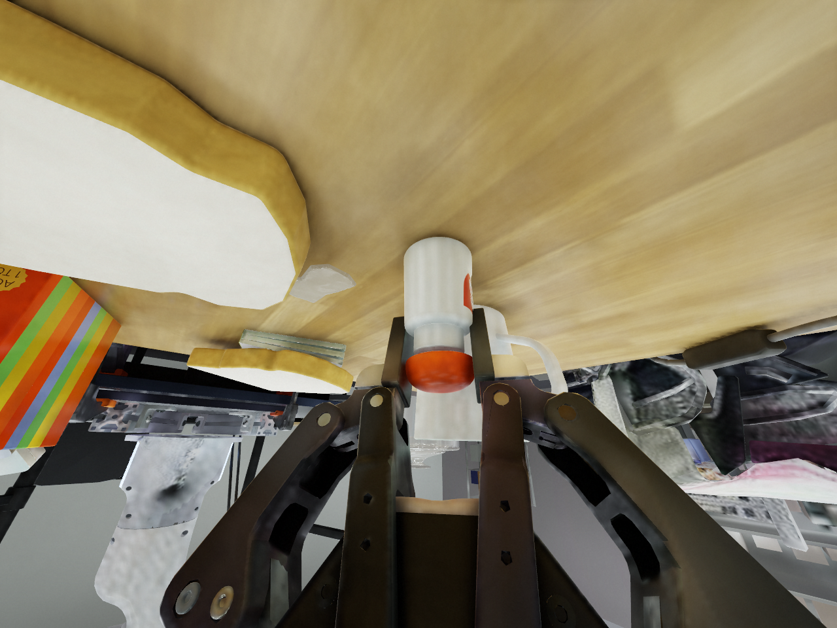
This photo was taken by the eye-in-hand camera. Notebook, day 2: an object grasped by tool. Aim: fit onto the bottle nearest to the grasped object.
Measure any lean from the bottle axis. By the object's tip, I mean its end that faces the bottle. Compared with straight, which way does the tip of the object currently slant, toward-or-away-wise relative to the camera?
Away from the camera
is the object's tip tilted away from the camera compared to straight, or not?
yes
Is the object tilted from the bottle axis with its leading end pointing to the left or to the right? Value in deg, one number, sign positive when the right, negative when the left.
-1
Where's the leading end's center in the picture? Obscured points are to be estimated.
(440, 362)
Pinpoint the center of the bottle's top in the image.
(438, 354)
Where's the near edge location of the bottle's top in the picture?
(438, 345)
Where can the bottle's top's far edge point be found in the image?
(439, 360)
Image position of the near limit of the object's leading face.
(439, 349)
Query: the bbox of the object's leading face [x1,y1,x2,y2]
[405, 350, 475, 371]
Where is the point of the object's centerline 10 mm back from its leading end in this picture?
(441, 385)
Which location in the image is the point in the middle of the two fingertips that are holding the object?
(440, 328)
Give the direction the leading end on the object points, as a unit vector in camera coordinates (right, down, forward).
[0.00, -0.88, 0.48]
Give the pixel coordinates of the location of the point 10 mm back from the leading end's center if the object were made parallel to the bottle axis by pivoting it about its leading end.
(440, 385)
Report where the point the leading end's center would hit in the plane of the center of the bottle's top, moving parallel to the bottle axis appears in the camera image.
(439, 355)
